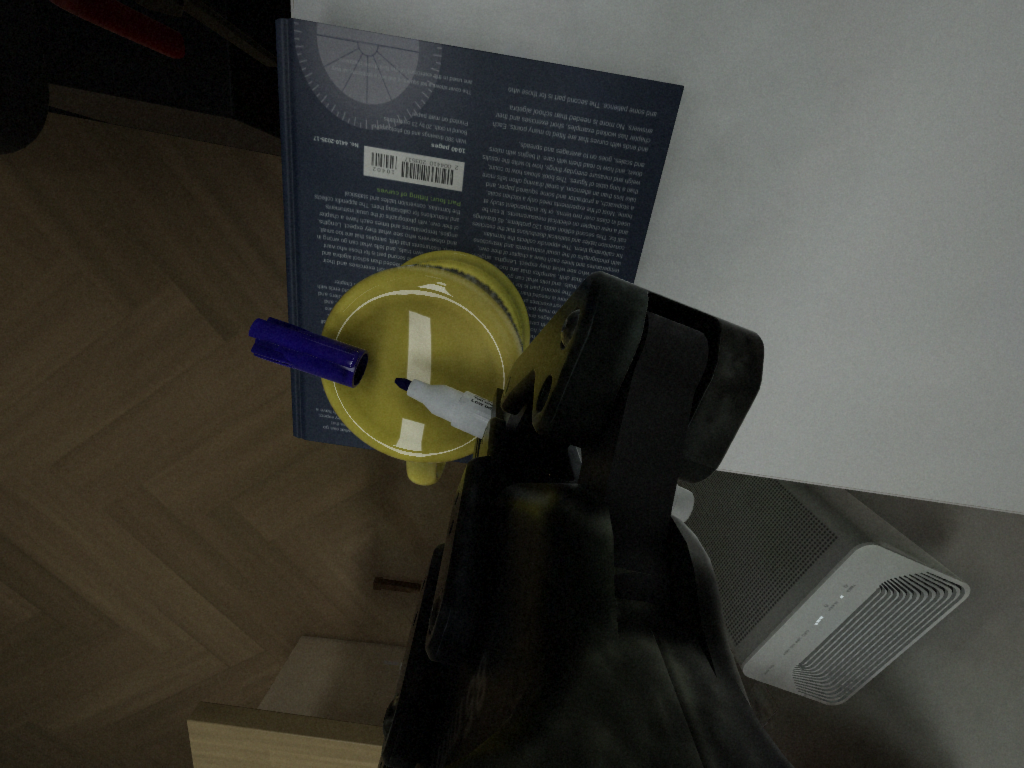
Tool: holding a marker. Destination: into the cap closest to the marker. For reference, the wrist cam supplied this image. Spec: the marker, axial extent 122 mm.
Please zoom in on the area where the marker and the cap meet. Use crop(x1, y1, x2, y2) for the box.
crop(350, 310, 480, 440)
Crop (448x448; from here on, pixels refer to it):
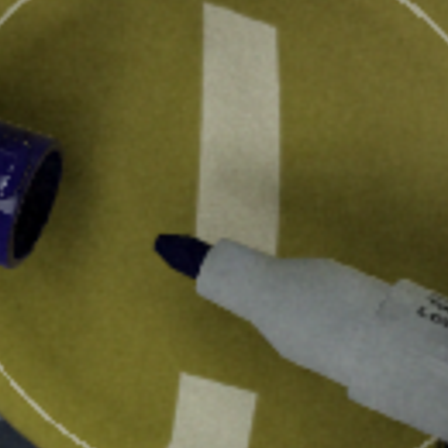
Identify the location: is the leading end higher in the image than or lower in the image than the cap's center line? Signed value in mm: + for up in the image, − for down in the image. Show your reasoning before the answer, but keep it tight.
Leading end at [154, 240], cap at [37, 204]
Gap along the axis ≈ 13.2 mm
Pushed straight in, it lands at [41, 203]
Its miss has a component of 2.9 px up in the image
Scale that way ≈ 8.82 px/mm
Offset = 2.9 / 8.82 = 0.3 mm
Answer: 0.3
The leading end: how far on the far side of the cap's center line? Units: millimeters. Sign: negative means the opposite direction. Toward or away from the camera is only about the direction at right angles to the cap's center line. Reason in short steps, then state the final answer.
Leading end at [154, 240], cap at [37, 204]
Gap along the axis ≈ 13.2 mm
Pushed straight in, it lands at [41, 203]
Its miss has a component of 3.5 px away from the camera
Scale that way ≈ 2.18 px/mm
Offset = 3.5 / 2.18 = 1.6 mm
Answer: 1.6
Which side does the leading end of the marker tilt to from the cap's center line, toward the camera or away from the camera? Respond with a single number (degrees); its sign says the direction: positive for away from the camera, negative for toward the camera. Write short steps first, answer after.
If it were straight, the marker would be seen about 81° from end-on
It's seen about 70° from end-on
Its rear end leans 81 - 70 = 11° toward the camera, so its leading end points away from the camera
Answer: 11
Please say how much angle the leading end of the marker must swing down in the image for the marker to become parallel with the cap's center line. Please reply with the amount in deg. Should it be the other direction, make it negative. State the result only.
5
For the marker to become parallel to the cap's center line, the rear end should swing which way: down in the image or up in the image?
up
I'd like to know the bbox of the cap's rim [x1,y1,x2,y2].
[12, 149, 61, 259]
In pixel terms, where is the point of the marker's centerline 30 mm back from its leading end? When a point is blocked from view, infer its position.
[389, 344]
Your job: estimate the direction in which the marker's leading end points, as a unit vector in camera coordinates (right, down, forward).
[-0.92, -0.39, 0.08]
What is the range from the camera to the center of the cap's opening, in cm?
16.4 cm
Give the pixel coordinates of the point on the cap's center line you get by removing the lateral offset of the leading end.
[151, 242]
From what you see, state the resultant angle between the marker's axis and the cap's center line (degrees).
13°
